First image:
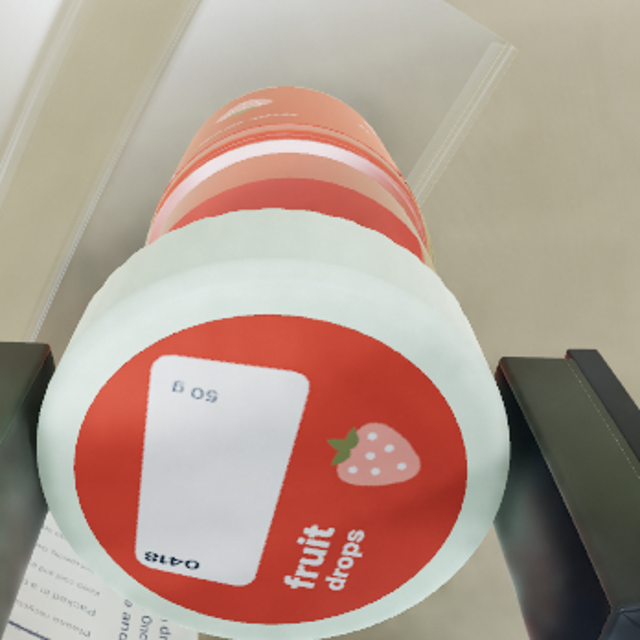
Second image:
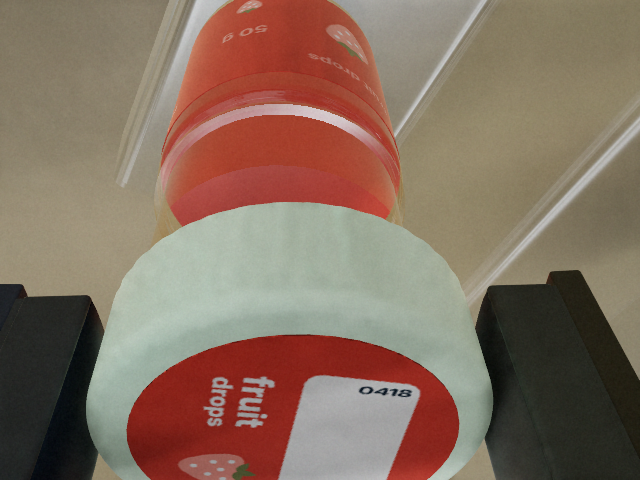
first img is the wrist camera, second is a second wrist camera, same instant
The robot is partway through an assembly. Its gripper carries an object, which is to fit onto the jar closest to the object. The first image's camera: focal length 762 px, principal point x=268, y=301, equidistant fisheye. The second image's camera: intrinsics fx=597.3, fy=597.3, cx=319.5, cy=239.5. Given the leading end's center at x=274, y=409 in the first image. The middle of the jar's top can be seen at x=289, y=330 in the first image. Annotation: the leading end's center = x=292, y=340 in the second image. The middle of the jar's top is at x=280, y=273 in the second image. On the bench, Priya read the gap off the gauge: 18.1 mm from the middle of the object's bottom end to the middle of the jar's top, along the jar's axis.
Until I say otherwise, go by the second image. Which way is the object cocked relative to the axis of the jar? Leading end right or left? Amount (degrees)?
left, 1°

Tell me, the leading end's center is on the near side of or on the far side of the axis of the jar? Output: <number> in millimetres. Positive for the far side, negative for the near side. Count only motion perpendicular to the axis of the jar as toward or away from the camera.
-3

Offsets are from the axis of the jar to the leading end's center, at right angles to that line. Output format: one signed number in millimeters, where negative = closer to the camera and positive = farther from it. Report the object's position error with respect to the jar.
-3
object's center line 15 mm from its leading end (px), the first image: x=272, y=479
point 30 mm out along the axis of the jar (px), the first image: x=295, y=445
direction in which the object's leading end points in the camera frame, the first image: [0.02, -0.42, 0.91]
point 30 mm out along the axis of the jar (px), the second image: x=276, y=416
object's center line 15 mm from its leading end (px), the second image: x=293, y=424
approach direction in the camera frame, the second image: [-0.03, -0.65, 0.76]
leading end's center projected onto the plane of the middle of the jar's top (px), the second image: x=292, y=263
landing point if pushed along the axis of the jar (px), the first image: x=273, y=345

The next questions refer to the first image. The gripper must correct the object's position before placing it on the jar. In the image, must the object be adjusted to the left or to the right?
To the right

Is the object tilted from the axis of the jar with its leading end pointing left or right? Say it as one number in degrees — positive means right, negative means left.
+1

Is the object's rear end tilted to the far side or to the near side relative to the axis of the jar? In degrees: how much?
0°
